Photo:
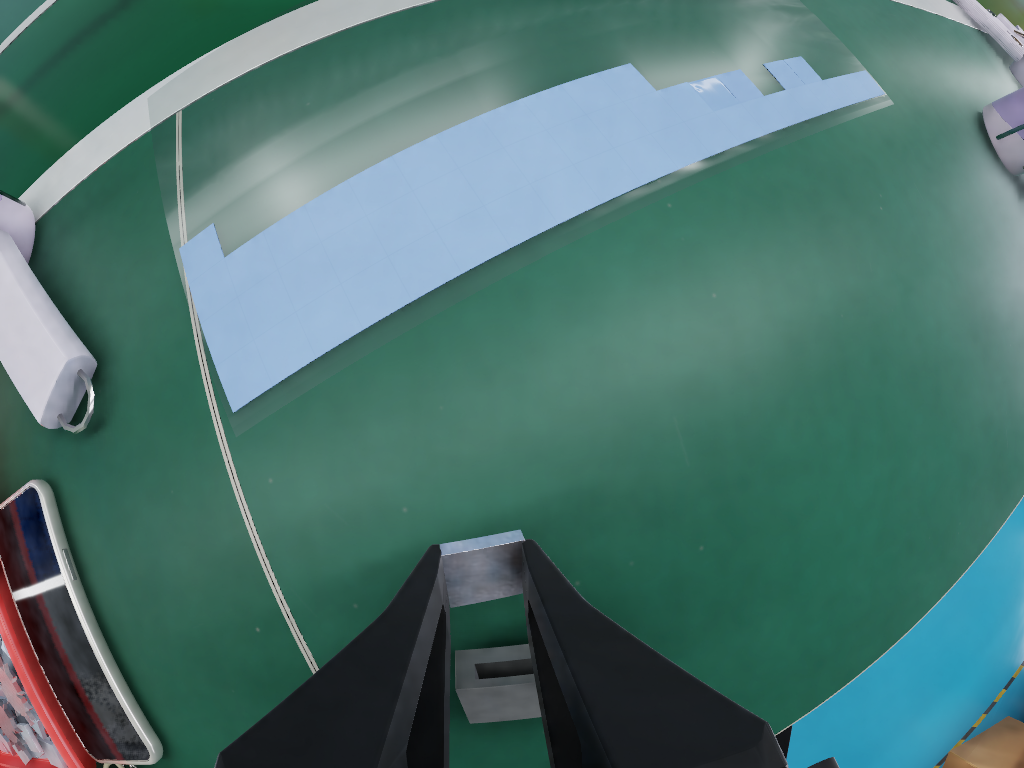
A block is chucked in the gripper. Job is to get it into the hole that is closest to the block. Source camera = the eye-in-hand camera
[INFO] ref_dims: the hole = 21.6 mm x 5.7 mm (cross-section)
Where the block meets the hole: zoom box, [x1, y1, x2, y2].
[400, 490, 610, 700]
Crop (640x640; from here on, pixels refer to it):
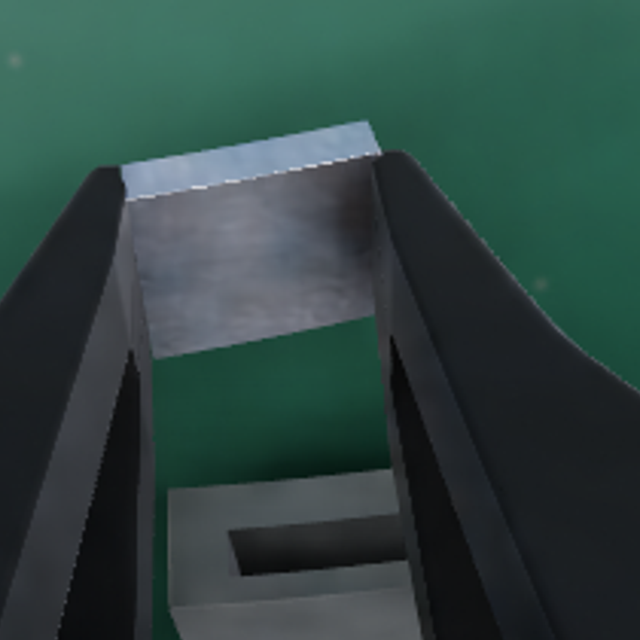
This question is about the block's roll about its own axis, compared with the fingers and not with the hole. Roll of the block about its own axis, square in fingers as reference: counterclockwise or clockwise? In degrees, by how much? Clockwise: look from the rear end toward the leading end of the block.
10 degrees counterclockwise
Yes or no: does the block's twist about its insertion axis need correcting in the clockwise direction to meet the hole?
Yes
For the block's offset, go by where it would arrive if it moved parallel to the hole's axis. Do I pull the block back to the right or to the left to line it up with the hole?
right
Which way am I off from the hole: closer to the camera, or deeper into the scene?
Deeper into the scene.
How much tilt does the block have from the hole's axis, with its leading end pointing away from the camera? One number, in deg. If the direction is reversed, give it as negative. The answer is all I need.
-1
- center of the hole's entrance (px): [337, 543]
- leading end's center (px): [264, 321]
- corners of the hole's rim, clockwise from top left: [227, 529], [442, 507], [449, 554], [229, 577]
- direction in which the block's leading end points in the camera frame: [0.02, 0.91, 0.42]
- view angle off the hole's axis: 28 degrees
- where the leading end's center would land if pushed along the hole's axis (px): [300, 500]
